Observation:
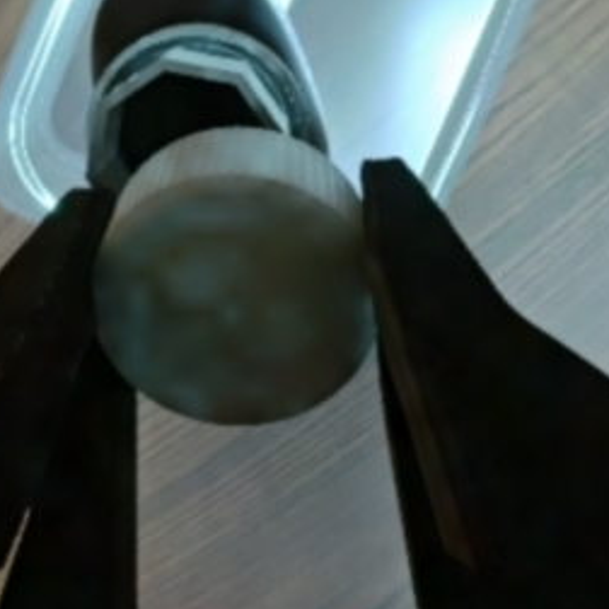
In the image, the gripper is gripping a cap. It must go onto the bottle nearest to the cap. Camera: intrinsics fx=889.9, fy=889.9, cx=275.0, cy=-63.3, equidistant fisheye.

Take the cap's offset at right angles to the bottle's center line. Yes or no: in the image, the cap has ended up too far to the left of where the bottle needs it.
No
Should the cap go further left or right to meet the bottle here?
left
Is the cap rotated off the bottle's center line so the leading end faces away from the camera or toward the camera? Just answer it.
Toward
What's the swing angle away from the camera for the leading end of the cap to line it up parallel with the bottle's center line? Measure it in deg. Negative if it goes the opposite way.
6
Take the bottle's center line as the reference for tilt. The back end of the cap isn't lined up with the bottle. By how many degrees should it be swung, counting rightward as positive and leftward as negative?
-2°
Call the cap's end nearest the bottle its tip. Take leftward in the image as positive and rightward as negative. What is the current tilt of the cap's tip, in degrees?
2°
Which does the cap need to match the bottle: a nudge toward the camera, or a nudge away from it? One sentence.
It needs a nudge toward the camera.
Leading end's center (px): (240, 249)
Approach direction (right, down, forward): [0.01, 0.03, 1.00]
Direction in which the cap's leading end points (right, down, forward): [0.01, -0.07, 1.00]
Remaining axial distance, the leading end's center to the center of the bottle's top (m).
Unclear when looking along the axis: roughly 0.0000 to 0.0080 m. A side view would settle it.
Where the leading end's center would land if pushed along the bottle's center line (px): (242, 239)
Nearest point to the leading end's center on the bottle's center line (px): (181, 167)
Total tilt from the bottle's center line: 6°
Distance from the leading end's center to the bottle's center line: 0.0117 m
